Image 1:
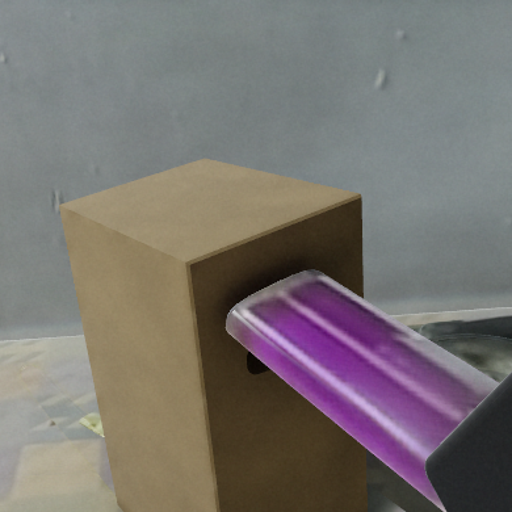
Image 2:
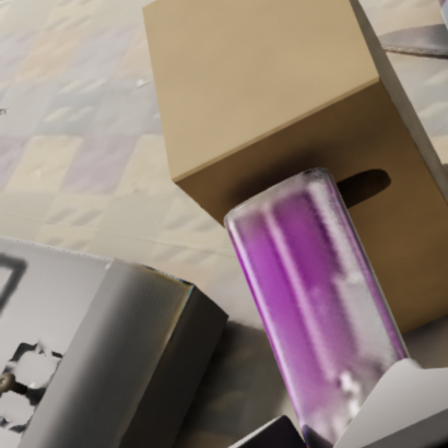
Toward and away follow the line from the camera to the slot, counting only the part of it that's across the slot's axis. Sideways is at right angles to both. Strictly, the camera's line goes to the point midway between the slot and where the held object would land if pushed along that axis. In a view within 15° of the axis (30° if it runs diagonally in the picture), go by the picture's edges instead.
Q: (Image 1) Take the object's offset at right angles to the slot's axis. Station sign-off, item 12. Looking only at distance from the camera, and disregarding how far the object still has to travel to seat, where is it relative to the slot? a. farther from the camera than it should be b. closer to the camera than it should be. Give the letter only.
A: b
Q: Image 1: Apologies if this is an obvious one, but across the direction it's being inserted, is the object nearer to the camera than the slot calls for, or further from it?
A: nearer
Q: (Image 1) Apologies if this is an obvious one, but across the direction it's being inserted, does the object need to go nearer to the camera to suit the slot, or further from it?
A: further
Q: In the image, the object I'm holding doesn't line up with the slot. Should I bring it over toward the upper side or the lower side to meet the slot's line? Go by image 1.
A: lower
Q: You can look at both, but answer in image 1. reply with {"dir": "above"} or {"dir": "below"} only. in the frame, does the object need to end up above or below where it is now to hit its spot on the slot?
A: {"dir": "below"}
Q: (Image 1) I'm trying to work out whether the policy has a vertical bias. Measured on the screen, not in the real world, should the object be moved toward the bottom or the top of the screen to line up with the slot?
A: Bottom
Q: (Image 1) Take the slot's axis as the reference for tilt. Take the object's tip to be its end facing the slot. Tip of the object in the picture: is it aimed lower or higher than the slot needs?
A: higher
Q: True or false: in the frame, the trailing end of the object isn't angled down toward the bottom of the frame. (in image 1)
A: False
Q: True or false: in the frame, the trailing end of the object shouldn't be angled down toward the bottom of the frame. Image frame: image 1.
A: True
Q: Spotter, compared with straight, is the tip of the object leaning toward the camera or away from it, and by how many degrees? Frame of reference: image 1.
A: Toward the camera, 10°
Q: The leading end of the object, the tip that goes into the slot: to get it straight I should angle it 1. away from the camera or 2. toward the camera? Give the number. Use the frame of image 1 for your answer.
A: 1
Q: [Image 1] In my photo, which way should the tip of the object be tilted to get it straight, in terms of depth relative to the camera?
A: Away from the camera
